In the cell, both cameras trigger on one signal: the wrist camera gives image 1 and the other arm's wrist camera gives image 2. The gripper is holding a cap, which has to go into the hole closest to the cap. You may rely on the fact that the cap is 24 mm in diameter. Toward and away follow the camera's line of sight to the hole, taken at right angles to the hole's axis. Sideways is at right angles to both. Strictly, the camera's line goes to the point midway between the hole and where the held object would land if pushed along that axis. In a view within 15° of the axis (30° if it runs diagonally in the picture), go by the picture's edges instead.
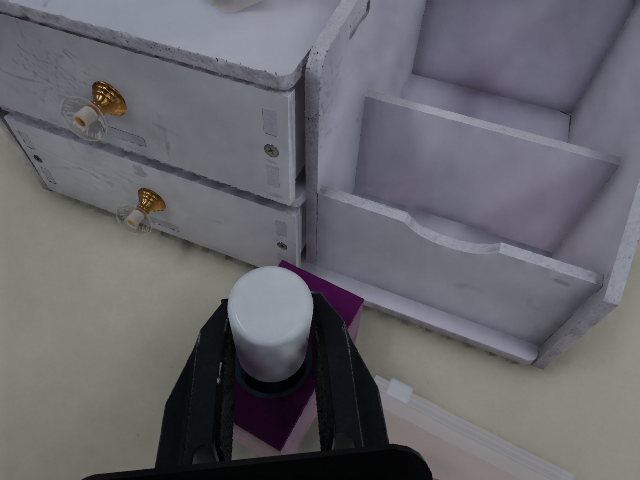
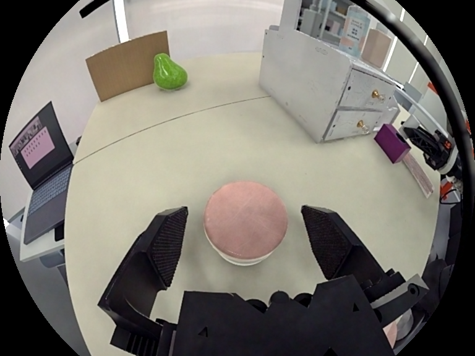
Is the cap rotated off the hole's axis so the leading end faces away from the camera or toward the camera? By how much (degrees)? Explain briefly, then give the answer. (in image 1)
If it were straight, the cap would be seen about 23° from end-on
It's seen about 16° from end-on
Its upper end leans 23 - 16 = 7° toward the camera, so its leading end points away from the camera
=> away, 7°
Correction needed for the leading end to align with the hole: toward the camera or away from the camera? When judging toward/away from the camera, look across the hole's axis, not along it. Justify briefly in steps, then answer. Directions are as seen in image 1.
Image 1: leading end at x=272, y=347, hole at x=272, y=358
Image 2: leading end at x=402, y=134, hole at x=400, y=138
Let g be the gap along the axis, d the offset away from image 1's camera, and s the offset to the right in image 1
s ≈ 0.4 mm
In image 1 it looks 3.6 mm out along the axis: 0.37 g + 0.93 d = 3.6
In image 2 it looks 7.2 mm out along the axis: 0.96 g - 0.12 d + 0.24 s = 7.2
Solving: g = 7.5 mm, d = 0.9 mm
=> toward
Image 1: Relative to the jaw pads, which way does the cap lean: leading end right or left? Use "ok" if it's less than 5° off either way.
ok
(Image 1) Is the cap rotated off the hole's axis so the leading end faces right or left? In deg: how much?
left, 2°
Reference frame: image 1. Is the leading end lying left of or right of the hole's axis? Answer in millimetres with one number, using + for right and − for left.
0.4
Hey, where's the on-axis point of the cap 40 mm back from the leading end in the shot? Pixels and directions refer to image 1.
x=270, y=305
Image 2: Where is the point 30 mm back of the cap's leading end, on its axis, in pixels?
x=412, y=123
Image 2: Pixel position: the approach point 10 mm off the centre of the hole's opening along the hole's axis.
x=403, y=134
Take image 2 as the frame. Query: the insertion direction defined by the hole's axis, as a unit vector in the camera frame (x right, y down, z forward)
[-0.05, 0.58, 0.82]
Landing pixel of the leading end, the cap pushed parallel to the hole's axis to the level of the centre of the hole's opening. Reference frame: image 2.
x=400, y=137
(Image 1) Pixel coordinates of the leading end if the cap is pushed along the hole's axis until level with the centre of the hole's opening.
x=273, y=355
